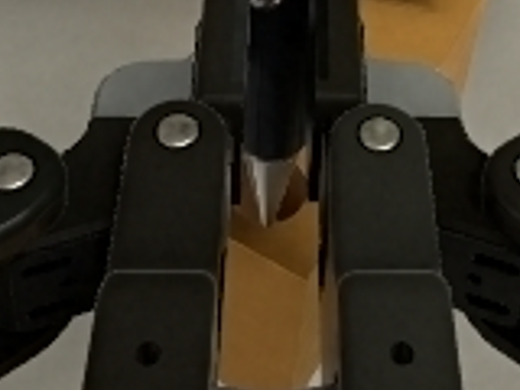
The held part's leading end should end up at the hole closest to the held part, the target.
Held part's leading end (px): (267, 224)
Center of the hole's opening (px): (267, 187)
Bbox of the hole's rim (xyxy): [227, 153, 307, 223]
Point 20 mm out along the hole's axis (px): (274, 119)
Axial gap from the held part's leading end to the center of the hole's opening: 1.0 mm
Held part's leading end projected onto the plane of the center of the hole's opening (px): (266, 227)
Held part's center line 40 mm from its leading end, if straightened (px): (281, 77)

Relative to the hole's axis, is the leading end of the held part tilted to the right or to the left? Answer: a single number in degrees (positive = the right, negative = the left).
2

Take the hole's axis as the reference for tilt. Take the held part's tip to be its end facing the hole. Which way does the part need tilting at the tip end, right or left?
Left

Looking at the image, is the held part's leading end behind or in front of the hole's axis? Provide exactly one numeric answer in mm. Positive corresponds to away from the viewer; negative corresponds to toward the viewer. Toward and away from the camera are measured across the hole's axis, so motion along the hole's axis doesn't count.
-7.9

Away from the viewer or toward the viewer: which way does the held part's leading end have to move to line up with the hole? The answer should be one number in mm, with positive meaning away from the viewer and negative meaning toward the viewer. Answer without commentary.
7.9

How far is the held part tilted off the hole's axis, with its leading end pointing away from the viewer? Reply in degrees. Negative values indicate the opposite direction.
-11

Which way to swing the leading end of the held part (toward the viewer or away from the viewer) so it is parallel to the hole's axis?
Away
